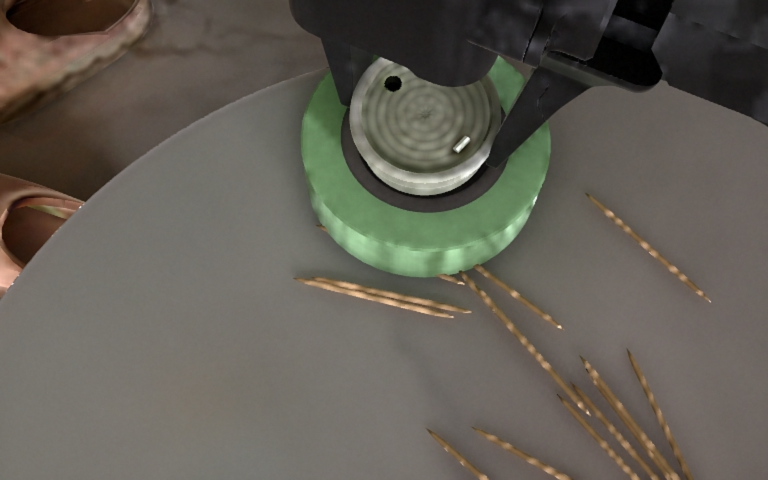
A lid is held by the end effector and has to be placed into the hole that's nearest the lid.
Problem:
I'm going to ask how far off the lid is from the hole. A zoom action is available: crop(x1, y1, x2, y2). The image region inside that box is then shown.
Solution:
crop(290, 30, 550, 290)
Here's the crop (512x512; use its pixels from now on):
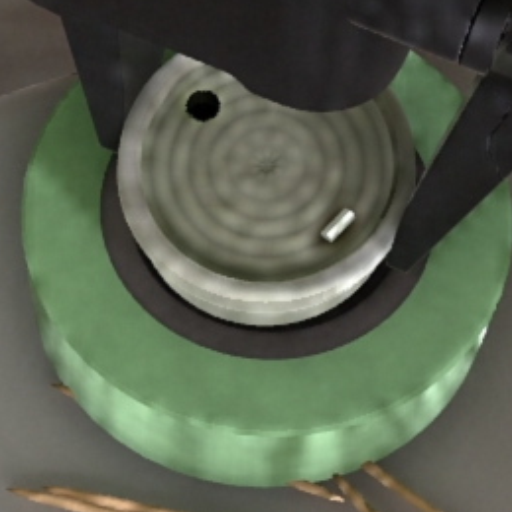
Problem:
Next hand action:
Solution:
Tilt the lid's back end 9° away from the camera, pivoting on its lower end. Shift the lid 5 mm away from the camera. Then guide it straight in.
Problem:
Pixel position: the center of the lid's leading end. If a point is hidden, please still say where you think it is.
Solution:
(265, 202)
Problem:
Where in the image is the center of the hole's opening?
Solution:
(267, 207)
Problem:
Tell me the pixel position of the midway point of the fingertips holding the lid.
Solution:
(267, 194)
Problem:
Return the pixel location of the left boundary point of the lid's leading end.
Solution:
(137, 189)
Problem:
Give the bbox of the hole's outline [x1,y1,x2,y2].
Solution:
[129, 91, 405, 331]
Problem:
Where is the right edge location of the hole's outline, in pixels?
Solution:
(405, 223)
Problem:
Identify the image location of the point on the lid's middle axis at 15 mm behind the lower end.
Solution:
(266, 170)
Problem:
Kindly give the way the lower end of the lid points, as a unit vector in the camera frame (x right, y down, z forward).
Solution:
[0.04, 0.25, 0.97]
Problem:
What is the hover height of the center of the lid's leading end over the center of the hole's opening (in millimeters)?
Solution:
9 mm
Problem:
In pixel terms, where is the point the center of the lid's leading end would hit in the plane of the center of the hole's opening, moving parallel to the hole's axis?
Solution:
(262, 228)
